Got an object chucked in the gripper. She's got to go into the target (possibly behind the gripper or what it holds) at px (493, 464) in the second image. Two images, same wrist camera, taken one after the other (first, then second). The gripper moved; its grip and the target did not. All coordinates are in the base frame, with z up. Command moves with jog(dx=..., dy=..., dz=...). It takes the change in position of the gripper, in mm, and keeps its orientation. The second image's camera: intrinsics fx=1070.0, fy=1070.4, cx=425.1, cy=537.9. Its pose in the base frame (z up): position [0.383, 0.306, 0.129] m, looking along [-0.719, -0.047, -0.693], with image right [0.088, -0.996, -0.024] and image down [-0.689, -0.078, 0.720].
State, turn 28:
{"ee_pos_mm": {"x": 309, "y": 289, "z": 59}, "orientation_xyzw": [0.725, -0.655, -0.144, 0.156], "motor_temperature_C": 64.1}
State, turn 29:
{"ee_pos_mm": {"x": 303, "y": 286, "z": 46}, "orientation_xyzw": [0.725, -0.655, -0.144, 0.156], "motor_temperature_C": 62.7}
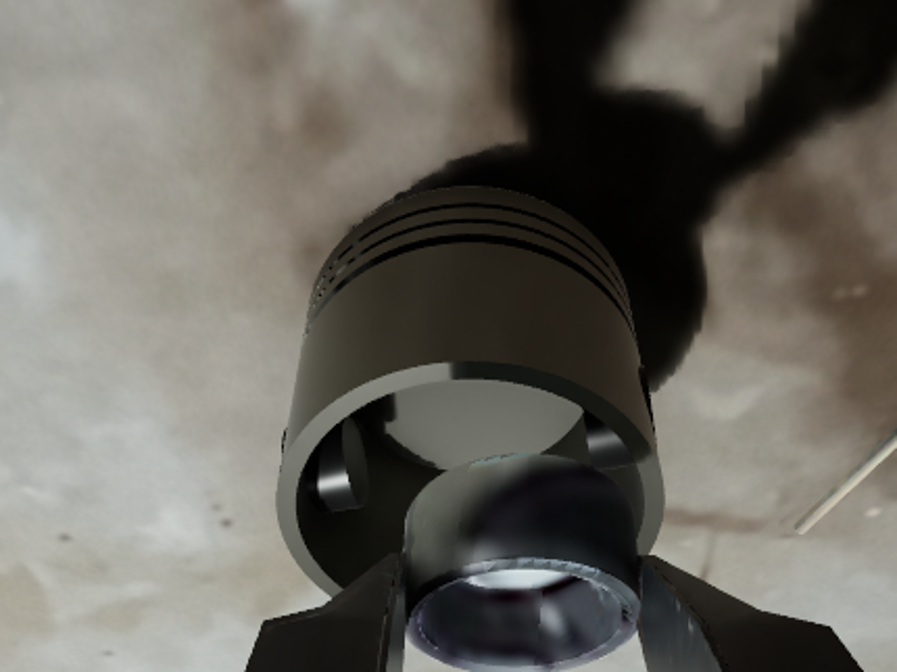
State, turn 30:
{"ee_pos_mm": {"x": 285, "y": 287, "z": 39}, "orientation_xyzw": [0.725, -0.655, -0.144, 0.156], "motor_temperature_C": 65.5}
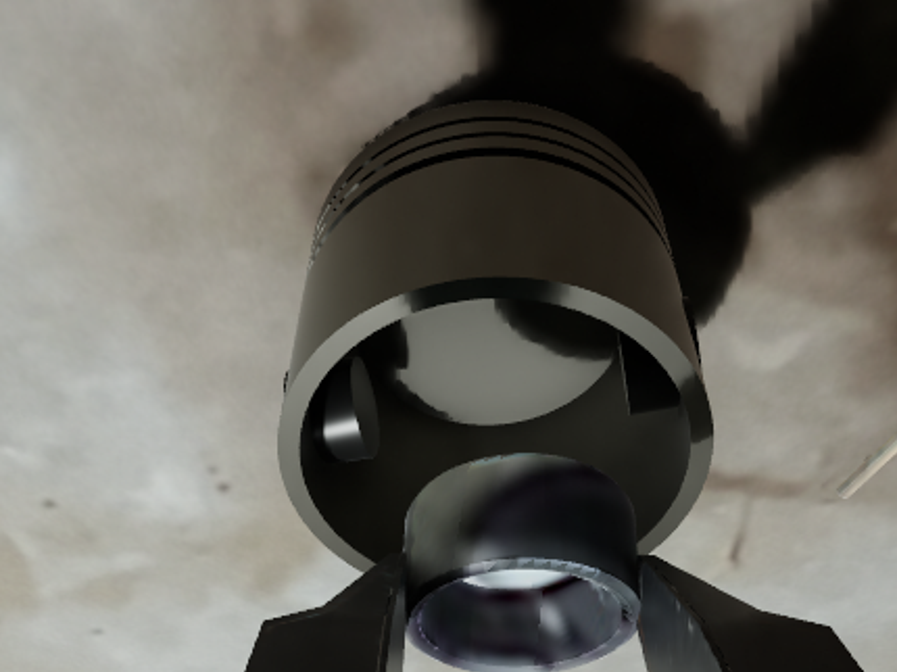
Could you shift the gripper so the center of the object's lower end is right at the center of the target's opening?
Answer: jog(dx=-3, dy=3, dz=-14)
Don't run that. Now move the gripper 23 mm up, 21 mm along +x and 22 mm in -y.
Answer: jog(dx=21, dy=-22, dz=23)
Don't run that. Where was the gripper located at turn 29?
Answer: {"x": 303, "y": 286, "z": 46}
